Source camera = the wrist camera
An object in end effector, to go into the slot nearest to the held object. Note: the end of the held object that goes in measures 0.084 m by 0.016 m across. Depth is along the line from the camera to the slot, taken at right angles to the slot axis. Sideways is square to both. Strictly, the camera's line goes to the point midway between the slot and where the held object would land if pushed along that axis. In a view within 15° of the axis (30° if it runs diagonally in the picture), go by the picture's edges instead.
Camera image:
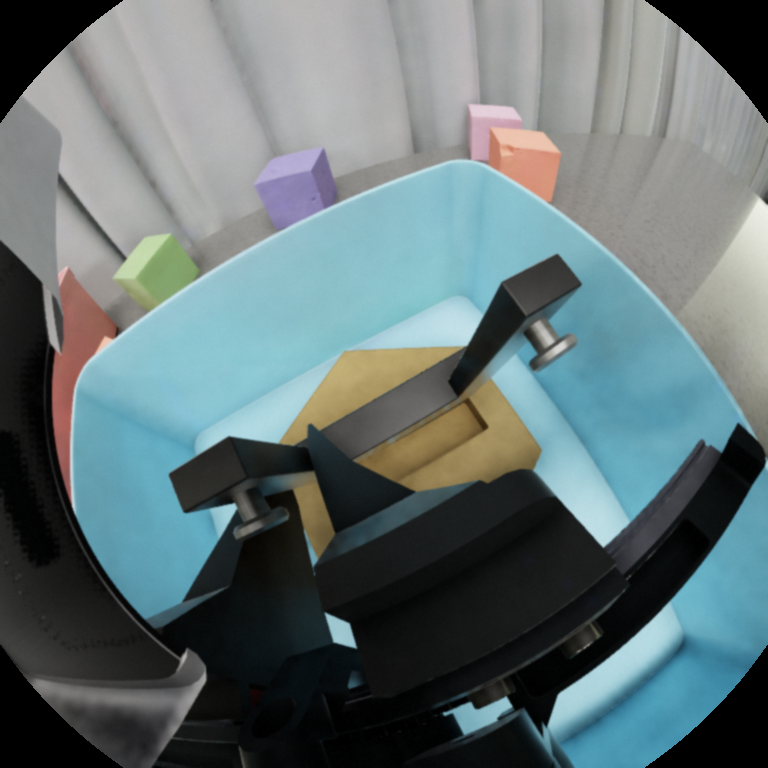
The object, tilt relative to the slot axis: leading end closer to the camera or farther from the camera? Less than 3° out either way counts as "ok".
farther
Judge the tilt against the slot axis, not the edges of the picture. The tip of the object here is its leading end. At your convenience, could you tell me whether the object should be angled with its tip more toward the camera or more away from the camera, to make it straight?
Toward
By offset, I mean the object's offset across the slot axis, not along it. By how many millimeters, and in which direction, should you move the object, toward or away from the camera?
13 mm toward the camera
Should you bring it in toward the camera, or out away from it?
In toward the camera
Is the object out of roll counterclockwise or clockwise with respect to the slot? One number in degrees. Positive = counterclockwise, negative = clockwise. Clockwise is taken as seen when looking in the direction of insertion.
1
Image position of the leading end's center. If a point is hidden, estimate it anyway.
[391, 424]
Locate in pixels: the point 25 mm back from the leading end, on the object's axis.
[389, 417]
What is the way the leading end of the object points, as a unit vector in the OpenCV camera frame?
[0.06, 0.23, 0.97]
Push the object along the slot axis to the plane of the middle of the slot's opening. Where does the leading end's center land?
[394, 430]
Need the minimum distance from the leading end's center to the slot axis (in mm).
13
